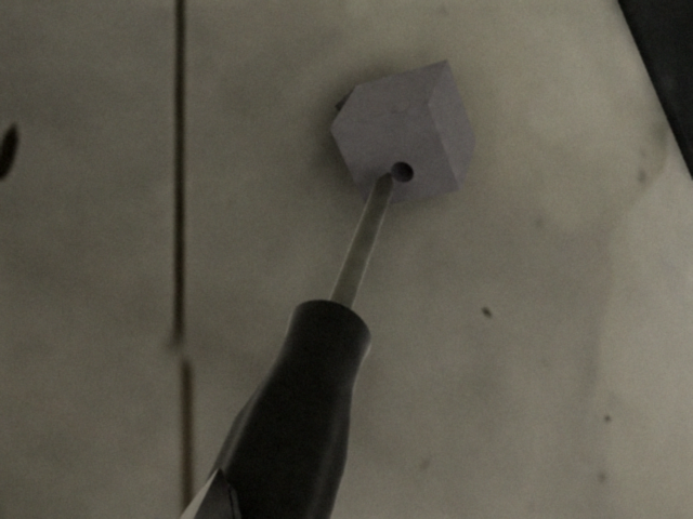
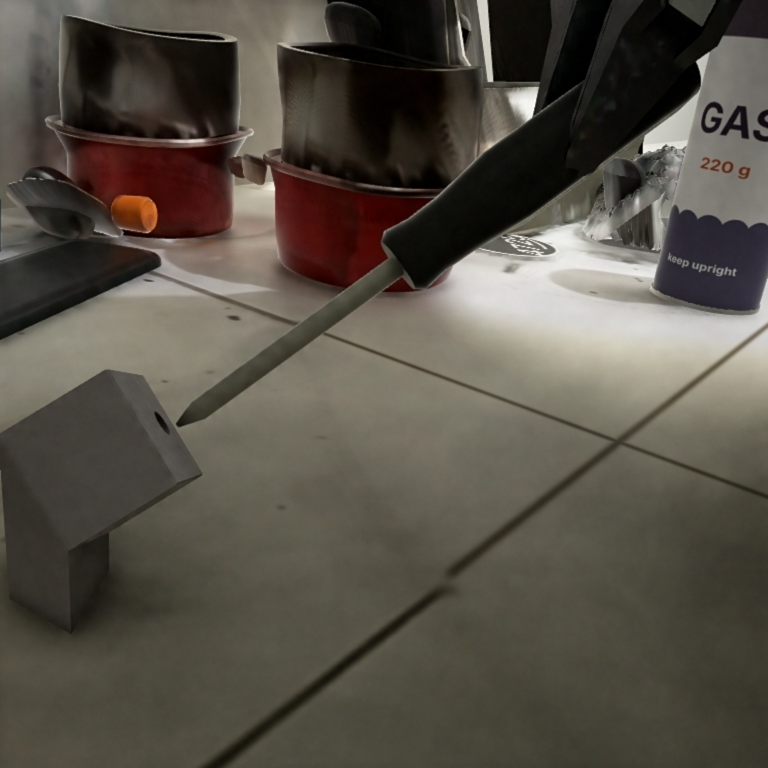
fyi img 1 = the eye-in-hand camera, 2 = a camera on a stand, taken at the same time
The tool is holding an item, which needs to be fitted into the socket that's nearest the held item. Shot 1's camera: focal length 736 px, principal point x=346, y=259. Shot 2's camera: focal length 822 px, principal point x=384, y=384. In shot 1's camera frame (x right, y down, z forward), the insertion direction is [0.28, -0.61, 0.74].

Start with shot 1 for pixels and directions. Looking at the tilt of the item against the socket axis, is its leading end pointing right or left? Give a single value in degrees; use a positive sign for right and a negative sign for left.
-2
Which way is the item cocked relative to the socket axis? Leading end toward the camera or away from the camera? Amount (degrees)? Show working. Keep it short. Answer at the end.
If it were straight, the item would be seen about 35° from end-on
It's seen about 31° from end-on
Its back end leans 35 - 31 = 4° toward the camera, so its leading end points away from the camera
Answer: 4° away
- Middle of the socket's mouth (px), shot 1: x=402, y=172
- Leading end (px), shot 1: x=388, y=174
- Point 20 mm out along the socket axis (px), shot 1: x=383, y=214
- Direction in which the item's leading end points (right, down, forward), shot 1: [0.23, -0.58, 0.78]
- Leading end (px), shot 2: x=177, y=425
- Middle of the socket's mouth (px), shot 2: x=162, y=423
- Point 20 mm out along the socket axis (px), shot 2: x=237, y=377
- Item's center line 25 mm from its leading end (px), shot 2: x=267, y=360
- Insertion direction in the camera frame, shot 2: [-0.85, 0.52, -0.03]
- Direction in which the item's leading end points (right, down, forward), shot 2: [-0.81, 0.59, -0.01]
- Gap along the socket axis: 3.0 mm
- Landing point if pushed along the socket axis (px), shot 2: x=165, y=432
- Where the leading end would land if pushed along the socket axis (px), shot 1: x=391, y=168
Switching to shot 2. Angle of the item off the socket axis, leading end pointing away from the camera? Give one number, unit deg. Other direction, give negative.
1
